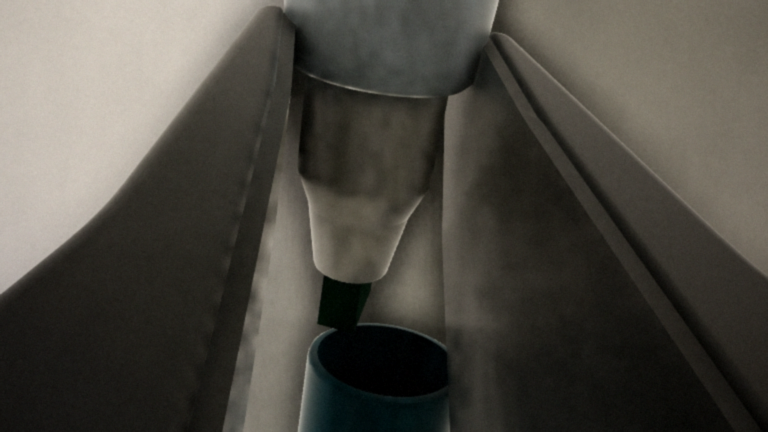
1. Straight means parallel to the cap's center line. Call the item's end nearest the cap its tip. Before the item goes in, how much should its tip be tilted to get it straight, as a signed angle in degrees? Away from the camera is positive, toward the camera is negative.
-3°

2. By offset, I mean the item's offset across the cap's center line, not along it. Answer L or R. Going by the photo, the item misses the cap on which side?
L

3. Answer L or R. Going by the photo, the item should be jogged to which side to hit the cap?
R

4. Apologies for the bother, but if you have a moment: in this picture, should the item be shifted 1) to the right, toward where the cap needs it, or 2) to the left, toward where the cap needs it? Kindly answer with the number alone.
1

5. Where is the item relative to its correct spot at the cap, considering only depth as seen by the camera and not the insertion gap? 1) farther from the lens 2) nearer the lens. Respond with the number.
1
